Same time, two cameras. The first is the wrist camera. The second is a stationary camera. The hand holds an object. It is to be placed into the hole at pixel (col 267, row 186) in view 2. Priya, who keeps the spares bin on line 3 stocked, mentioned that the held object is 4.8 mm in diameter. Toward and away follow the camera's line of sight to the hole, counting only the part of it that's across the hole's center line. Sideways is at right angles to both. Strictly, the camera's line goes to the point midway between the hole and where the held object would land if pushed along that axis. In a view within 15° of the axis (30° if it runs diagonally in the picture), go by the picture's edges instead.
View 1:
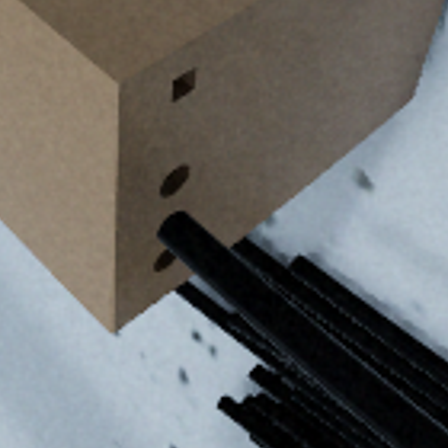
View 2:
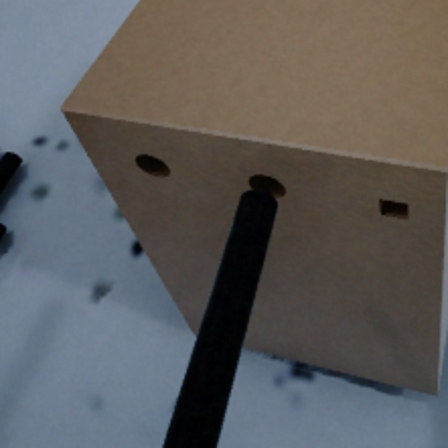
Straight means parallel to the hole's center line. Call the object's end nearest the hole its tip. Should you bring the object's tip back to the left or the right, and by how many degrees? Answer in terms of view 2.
The right, 5°
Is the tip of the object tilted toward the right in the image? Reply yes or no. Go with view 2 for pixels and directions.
no
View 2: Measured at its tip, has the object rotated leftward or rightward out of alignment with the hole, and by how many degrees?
Leftward, 5°
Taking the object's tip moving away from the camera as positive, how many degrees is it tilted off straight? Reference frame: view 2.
7°
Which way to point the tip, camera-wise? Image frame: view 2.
Toward the camera.
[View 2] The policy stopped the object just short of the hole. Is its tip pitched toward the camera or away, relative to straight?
Its tip is pitched away from the camera.
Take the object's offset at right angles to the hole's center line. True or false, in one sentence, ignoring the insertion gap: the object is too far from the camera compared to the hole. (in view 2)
False, it is not too far from the camera.
